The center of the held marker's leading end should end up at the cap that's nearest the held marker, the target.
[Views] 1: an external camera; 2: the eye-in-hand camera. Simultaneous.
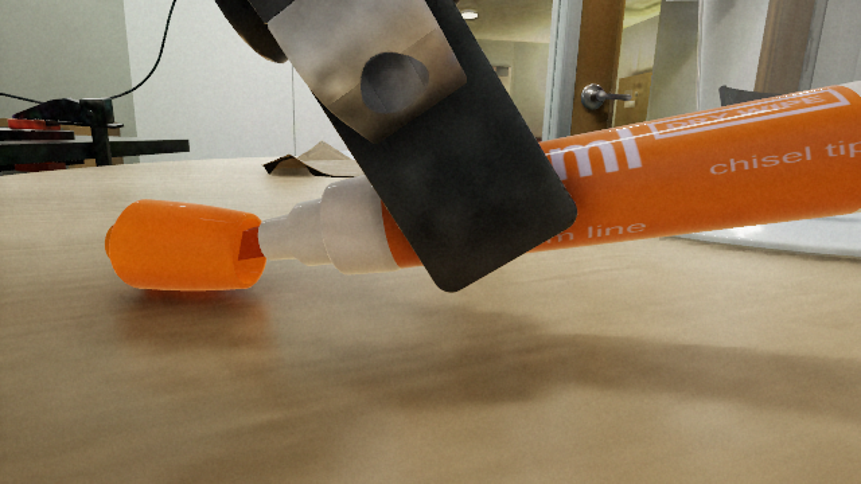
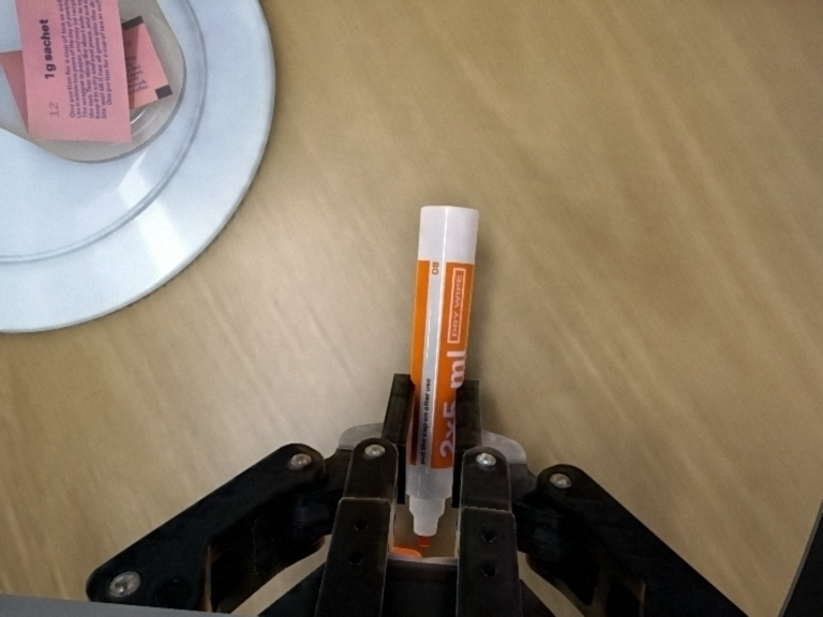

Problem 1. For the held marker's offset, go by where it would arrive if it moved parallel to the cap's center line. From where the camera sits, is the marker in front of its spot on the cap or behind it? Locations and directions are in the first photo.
in front
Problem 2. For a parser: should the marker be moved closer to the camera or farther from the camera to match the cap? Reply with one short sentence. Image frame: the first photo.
It should be moved farther from the camera.
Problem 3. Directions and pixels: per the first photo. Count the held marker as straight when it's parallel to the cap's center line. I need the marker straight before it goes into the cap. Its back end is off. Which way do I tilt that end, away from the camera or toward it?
Away from the camera.
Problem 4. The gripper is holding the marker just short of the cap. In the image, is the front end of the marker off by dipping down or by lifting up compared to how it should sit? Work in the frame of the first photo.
down
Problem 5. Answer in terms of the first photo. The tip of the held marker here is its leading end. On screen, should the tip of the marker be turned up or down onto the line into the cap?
up
